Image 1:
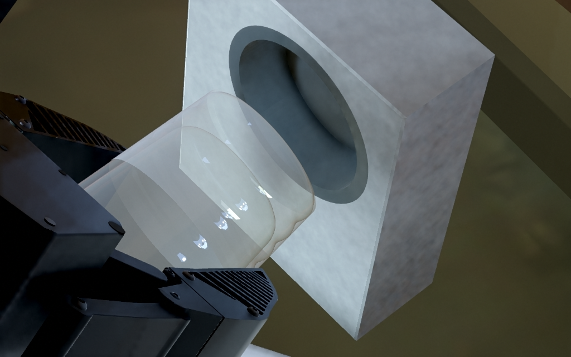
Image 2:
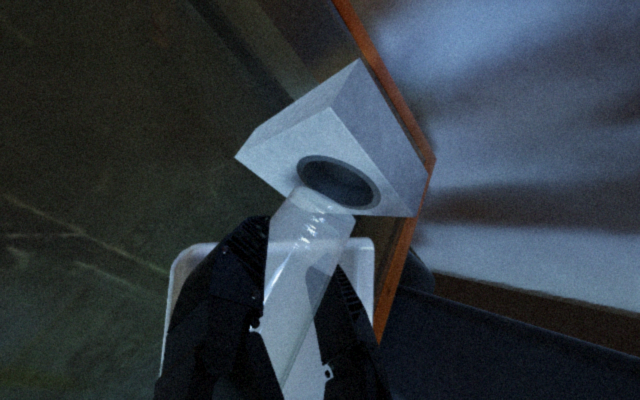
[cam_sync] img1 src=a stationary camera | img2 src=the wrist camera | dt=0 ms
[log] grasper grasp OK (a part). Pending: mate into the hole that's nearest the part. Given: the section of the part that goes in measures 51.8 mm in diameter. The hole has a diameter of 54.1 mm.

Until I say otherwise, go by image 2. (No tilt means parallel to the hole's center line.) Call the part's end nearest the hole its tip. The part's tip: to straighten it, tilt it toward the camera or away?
Away, by 9°.

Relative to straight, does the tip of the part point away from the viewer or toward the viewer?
toward

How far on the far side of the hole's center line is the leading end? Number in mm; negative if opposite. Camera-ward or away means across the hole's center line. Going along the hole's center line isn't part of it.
+4

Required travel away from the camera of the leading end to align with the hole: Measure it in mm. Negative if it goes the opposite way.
-4

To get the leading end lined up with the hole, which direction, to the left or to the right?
Right

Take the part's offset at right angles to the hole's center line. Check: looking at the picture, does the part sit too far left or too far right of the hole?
Too far left
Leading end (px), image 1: (263, 150)
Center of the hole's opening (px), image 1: (296, 116)
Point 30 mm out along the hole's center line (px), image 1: (224, 165)
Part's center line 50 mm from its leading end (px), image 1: (142, 252)
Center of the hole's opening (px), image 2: (336, 186)
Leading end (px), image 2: (325, 204)
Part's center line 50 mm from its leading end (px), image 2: (287, 268)
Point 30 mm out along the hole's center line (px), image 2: (318, 222)
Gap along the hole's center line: 15 mm
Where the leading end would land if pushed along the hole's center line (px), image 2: (333, 187)
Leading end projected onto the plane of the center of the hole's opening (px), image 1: (298, 126)

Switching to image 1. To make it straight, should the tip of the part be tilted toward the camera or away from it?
The tip should be tilted 8° away from the camera.

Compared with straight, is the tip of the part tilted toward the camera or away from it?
The tip is tilted 8° toward the camera.
